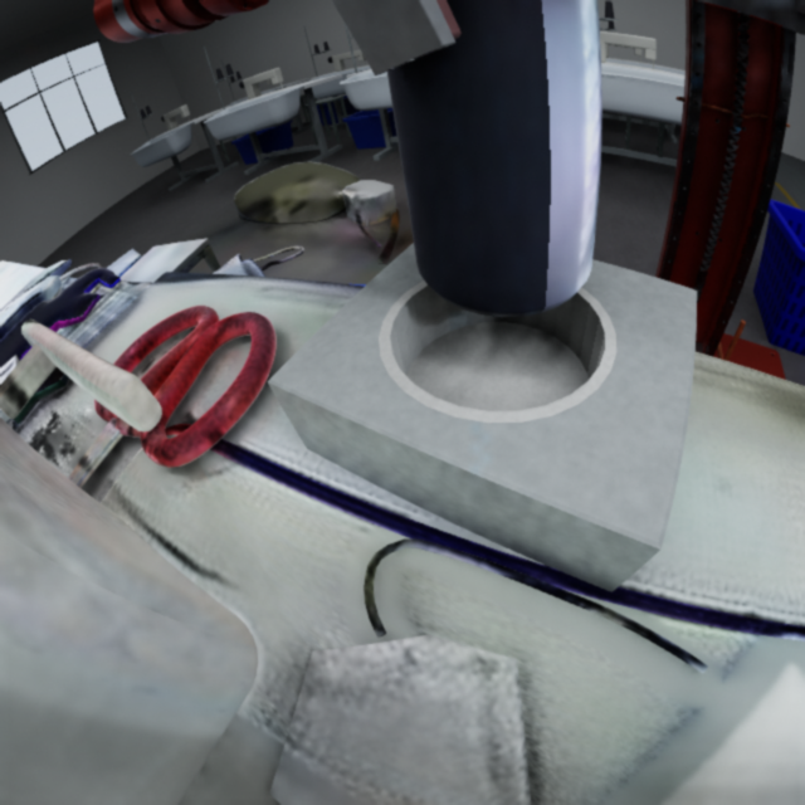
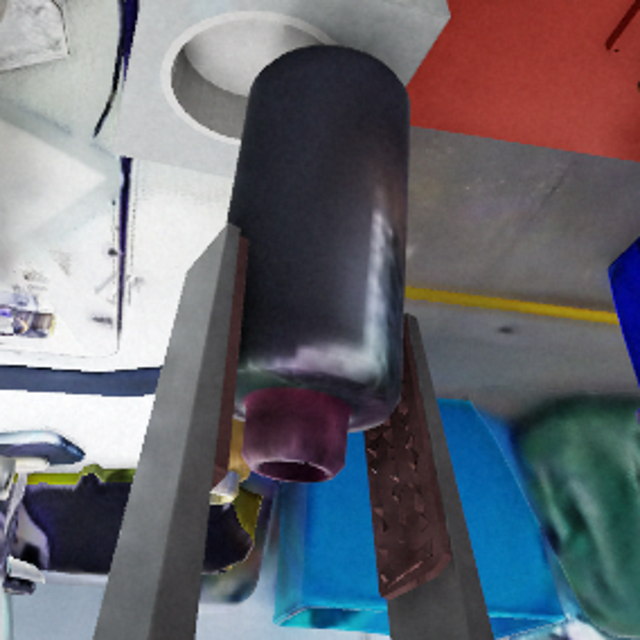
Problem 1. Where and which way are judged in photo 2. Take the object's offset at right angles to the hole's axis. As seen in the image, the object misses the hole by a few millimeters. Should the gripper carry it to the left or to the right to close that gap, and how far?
To the left, 24.7 mm
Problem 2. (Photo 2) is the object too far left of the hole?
no
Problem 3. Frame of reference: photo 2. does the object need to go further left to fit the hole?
yes
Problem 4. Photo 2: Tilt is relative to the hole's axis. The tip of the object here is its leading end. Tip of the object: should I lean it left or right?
Left.
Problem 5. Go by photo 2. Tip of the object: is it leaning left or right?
Right.
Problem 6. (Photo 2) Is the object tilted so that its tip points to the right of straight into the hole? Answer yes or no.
yes
